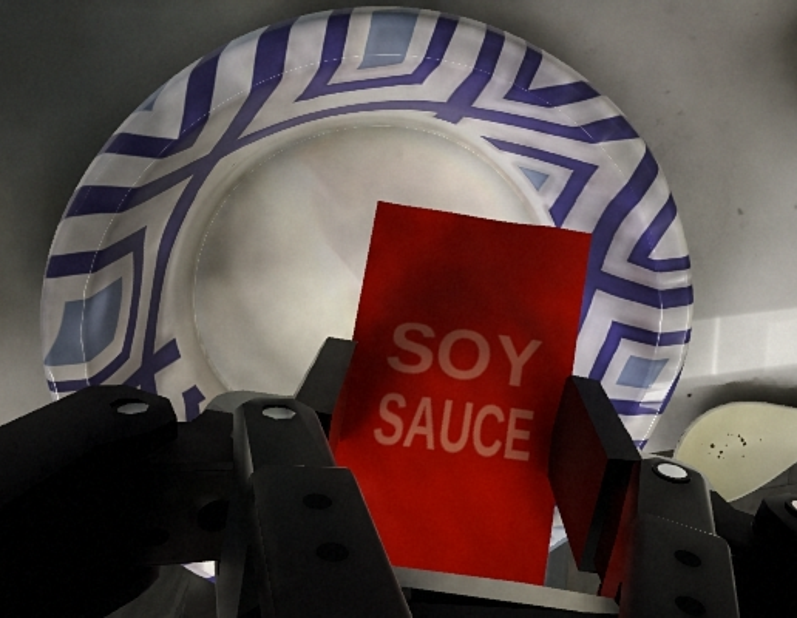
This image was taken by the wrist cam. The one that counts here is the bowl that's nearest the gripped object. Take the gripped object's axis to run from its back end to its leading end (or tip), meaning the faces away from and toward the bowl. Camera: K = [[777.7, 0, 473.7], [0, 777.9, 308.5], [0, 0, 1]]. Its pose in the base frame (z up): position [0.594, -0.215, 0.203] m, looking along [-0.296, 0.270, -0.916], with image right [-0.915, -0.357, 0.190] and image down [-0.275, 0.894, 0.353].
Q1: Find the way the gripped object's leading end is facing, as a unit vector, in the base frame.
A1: [-0.22, 0.48, -0.85]
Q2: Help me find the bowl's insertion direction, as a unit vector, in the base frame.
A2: [0.00, 0.00, -1.00]
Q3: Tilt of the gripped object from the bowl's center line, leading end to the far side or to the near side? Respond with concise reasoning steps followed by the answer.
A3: Leading end at (453, 411)
10 mm back along its center line: (458, 408)
If it were straight, that would be at (461, 436)
The difference has a component of 23.1 px to the near side
At about 4.45 px/mm, that's 23.1 / 4.45 = 5.2 mm
Its back end leans asin(5.2 / 10) = 31° that way, so its leading end points to the far side
So: far side
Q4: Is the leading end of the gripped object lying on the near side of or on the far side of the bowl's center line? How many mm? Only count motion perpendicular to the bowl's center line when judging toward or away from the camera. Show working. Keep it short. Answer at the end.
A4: Leading end at (453, 411), bowl at (388, 356)
Gap along the axis ≈ 24.4 mm
Pushed straight in, it lands at (436, 362)
Its miss has a component of 19.4 px to the far side
Scale that way ≈ 3.87 px/mm
Offset = 19.4 / 3.87 = 5.0 mm
So: far side, 5.0 mm
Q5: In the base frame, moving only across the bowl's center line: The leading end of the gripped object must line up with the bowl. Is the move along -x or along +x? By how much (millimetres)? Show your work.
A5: Move right ≈ -10.2 mm, along [-0.83, -0.56, 0.00]
Move to the far side ≈ -5.0 mm, along [-0.56, 0.83, 0.00]
x: -10.2 × -0.83 + -5.0 × -0.56 = 11.3 mm
So: +x, 11.3 mm
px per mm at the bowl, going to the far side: 3.9
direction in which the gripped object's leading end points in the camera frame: [-0.13, 0.19, 0.97]
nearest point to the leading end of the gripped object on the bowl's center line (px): (399, 405)
